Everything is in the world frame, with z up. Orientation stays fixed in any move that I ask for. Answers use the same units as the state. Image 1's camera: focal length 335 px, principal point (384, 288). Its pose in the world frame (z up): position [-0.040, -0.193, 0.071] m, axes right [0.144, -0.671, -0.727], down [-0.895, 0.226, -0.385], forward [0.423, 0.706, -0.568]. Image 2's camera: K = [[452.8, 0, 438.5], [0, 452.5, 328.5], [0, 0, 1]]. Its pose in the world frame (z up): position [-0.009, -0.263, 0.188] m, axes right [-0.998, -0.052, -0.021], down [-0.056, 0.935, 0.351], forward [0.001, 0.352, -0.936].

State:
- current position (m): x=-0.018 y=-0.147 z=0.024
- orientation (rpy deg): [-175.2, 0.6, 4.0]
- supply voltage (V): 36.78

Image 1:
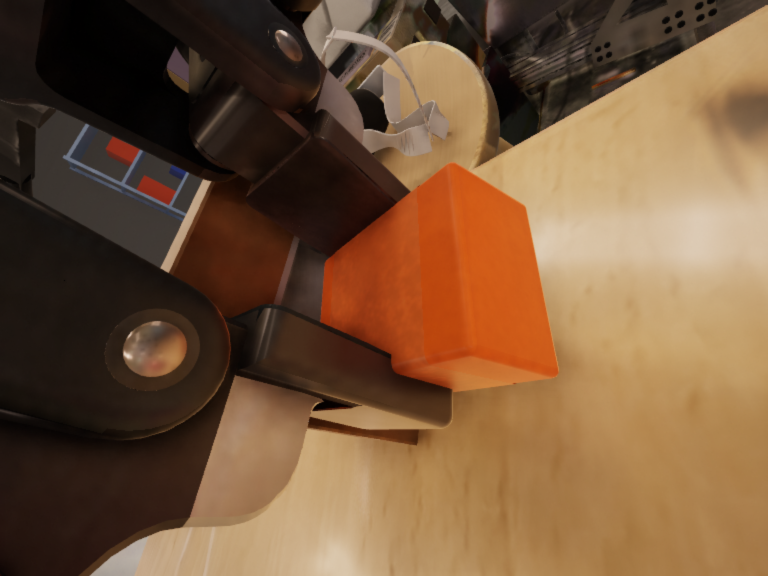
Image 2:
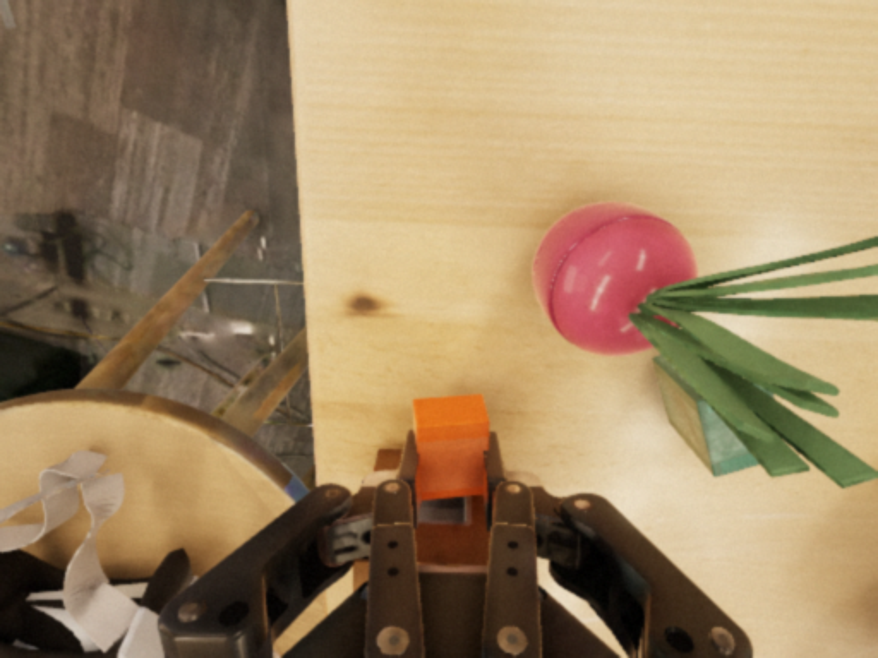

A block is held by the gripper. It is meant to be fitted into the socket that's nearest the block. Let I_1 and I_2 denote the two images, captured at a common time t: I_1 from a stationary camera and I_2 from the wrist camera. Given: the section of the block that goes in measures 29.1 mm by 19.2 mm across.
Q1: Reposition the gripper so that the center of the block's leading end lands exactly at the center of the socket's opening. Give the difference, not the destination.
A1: x=0.009 y=0.007 z=0.004
